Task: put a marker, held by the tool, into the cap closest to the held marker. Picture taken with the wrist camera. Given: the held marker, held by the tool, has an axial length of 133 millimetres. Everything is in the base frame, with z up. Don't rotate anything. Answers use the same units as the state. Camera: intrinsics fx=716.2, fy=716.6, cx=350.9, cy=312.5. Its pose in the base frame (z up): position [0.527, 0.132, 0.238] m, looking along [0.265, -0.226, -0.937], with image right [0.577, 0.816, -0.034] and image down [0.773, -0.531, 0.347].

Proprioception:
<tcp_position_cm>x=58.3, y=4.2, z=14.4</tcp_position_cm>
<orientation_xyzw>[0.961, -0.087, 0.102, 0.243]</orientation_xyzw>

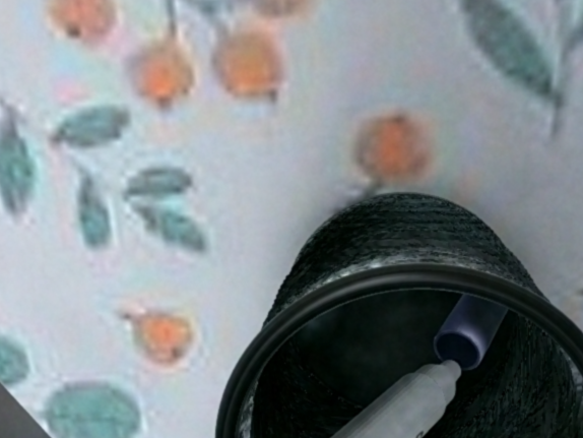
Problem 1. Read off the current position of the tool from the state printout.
x=58.3, y=4.2, z=14.4
